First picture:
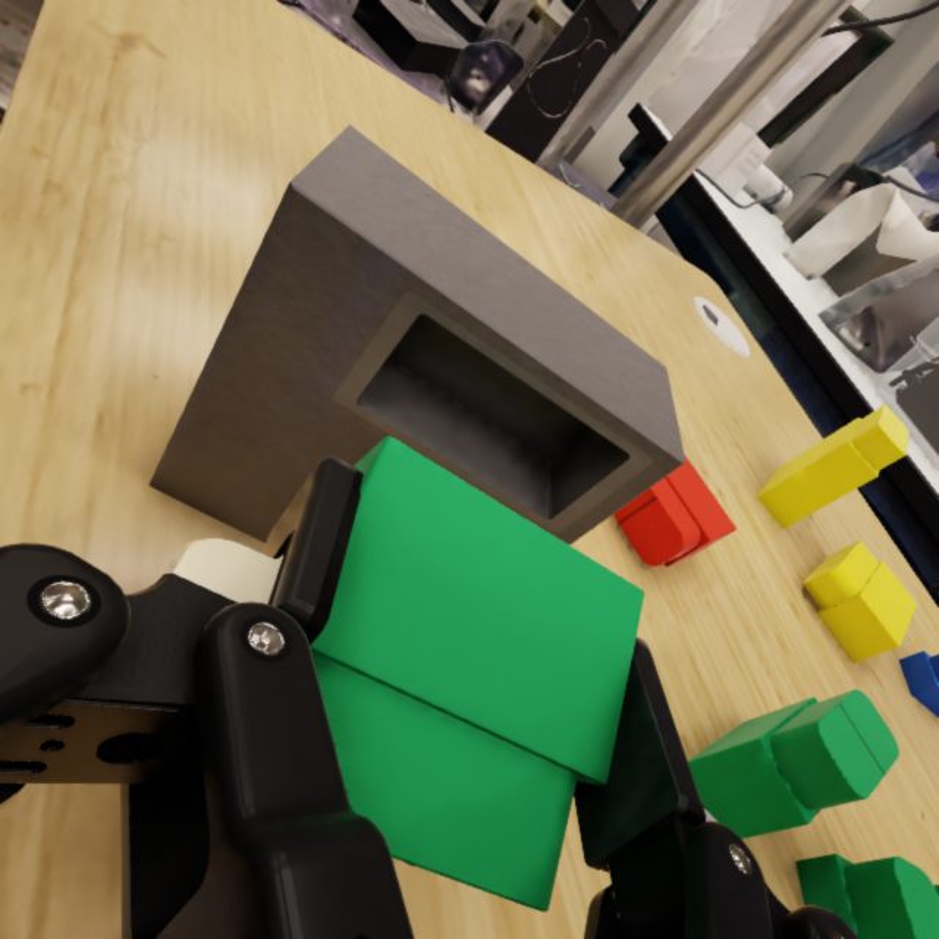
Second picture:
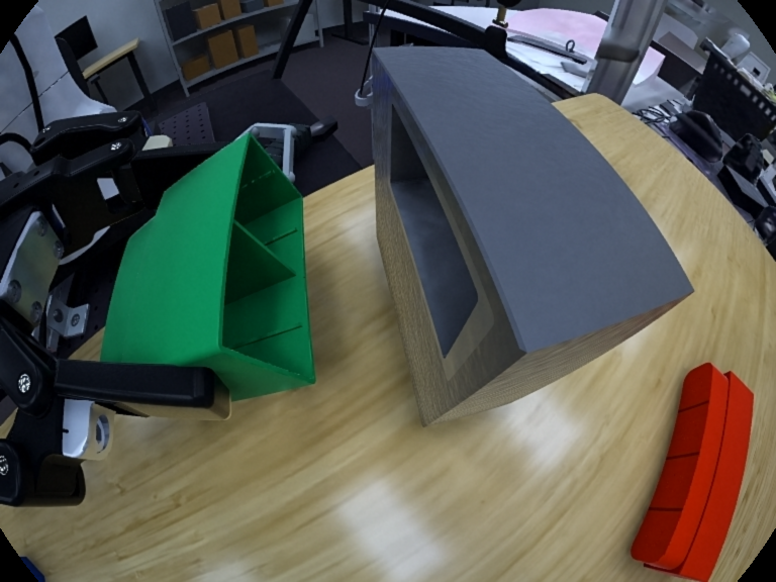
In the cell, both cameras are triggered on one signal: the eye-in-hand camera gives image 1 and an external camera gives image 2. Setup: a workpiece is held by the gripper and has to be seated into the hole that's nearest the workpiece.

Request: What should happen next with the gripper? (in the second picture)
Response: Swing the workpiece's tail end 12° toward the top of the picture and 16° nearer to the camera, pivoting on its leading end. Shift the workpiece 2.0 mm further from the camera. Then push it straight in.
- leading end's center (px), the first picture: [486, 537]
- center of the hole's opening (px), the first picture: [493, 429]
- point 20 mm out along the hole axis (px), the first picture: [485, 483]
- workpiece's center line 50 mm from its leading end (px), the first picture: [397, 790]
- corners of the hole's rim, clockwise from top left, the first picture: [421, 311], [632, 456], [549, 521], [354, 403]
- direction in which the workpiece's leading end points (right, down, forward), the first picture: [0.32, -0.81, 0.49]
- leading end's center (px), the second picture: [273, 244]
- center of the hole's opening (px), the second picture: [418, 218]
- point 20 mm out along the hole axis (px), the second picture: [338, 230]
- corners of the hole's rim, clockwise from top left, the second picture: [391, 102], [479, 298], [443, 360], [390, 184]
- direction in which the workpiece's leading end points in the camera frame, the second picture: [0.93, -0.32, -0.20]
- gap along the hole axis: 36.3 mm
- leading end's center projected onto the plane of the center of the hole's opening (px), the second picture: [420, 219]
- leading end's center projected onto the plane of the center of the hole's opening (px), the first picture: [501, 430]
